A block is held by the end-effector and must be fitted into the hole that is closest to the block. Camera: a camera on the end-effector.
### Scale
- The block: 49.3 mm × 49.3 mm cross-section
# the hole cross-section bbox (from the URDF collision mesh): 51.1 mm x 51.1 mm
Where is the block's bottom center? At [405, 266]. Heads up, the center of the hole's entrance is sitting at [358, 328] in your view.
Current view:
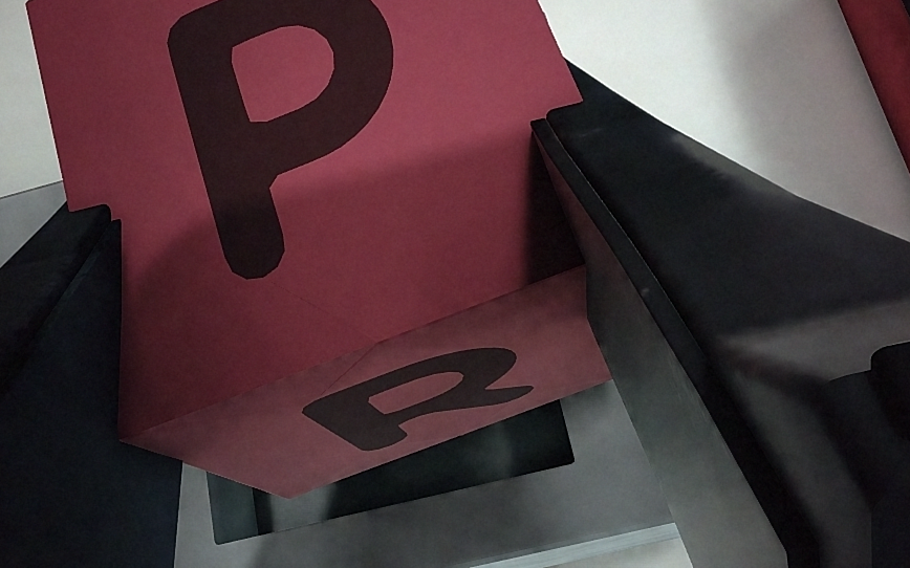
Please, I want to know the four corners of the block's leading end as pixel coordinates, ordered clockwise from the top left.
[200, 179], [511, 56], [644, 368], [287, 500]
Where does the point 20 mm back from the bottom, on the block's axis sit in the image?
[371, 215]
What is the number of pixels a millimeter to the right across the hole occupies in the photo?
6.7
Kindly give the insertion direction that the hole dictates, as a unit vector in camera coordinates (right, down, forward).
[0.20, 0.34, 0.92]
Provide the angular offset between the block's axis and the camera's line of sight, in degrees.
22
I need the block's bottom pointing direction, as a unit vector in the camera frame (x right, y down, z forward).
[0.20, 0.34, 0.92]
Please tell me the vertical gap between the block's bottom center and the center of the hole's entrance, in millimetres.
9
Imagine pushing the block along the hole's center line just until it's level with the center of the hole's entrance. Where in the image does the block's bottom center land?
[417, 285]
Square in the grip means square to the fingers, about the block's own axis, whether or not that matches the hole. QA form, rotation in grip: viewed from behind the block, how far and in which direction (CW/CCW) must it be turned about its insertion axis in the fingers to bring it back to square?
8° CW
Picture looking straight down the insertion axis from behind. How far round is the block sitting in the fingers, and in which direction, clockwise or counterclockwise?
8° counterclockwise
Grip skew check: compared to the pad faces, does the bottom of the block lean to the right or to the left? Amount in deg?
0°
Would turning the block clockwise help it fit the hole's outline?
Yes.
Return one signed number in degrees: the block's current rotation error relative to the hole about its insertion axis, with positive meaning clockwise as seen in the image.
-7
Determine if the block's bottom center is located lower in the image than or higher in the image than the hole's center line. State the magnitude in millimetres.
6 mm higher
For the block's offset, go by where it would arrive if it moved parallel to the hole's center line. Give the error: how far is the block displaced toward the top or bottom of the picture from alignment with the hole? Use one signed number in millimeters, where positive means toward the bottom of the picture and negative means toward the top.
-6 mm
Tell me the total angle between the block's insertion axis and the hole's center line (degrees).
0
